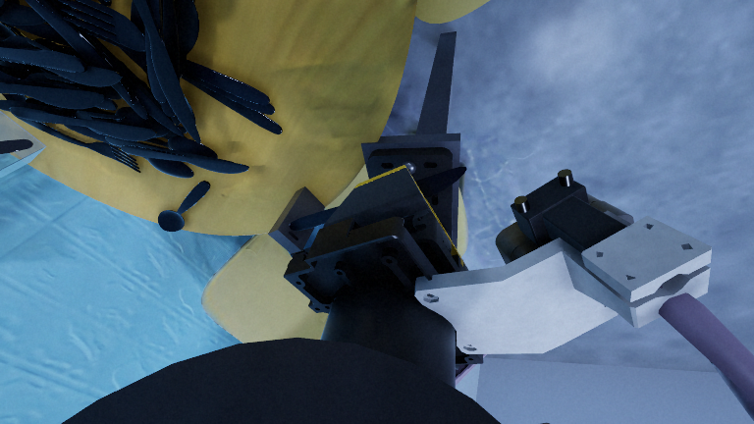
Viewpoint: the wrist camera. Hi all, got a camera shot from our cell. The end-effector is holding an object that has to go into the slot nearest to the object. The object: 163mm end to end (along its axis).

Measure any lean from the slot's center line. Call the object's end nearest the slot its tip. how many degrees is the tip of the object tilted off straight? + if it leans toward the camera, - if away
+2.4°

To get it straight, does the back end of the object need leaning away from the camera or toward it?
Toward the camera

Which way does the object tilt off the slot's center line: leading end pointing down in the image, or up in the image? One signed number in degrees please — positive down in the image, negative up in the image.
-4.5

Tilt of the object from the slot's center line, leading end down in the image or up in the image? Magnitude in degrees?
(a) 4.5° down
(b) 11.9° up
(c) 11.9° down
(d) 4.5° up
d
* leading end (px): (291, 227)
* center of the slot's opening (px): (293, 235)
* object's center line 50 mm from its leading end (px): (332, 215)
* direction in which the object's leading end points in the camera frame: [-0.84, 0.23, 0.50]
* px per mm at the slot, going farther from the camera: 0.9
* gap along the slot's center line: 0.04 cm
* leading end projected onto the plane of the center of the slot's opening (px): (290, 227)
